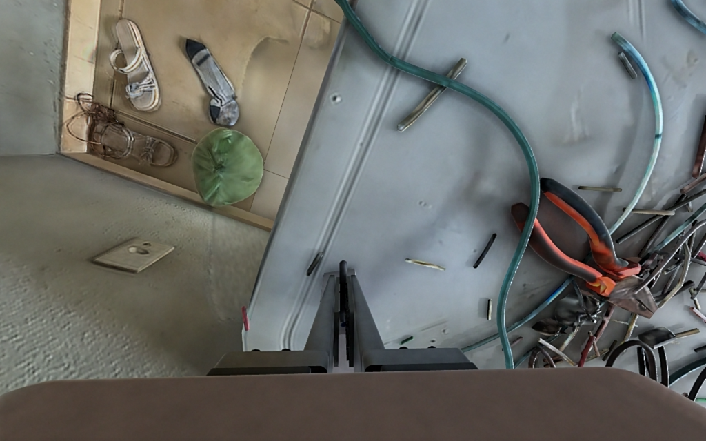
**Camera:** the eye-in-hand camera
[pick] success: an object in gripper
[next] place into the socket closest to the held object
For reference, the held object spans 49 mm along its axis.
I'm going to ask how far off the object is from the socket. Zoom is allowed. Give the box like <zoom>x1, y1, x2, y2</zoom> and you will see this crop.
<zoom>290, 260, 390, 360</zoom>
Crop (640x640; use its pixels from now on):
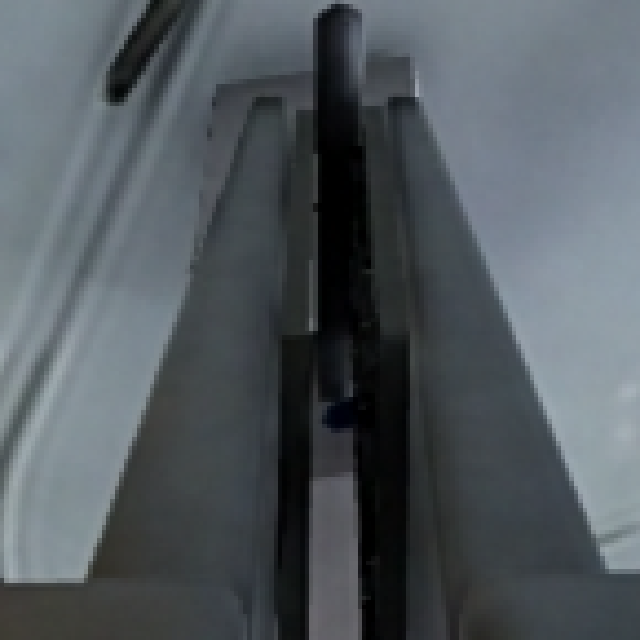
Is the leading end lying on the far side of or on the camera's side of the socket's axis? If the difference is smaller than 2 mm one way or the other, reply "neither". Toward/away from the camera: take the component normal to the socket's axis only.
neither
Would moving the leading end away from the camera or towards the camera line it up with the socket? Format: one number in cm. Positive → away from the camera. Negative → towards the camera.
-0.04
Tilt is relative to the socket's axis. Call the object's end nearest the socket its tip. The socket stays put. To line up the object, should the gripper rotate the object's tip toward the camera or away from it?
Rotate the tip 9° toward the camera.
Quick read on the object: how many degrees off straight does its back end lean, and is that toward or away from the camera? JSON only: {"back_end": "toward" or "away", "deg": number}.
{"back_end": "toward", "deg": 9}
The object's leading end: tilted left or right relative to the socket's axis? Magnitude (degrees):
Left, 8°
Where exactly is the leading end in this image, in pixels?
[333, 402]
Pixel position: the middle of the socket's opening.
[356, 410]
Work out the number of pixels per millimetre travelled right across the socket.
9.8
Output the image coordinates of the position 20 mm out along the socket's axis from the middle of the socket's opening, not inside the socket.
[326, 243]
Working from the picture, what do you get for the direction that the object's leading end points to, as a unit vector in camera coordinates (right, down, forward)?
[-0.03, 0.92, 0.40]
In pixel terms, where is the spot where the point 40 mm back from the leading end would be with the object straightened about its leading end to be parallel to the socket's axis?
[269, 55]
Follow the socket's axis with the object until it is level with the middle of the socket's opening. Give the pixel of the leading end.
[335, 412]
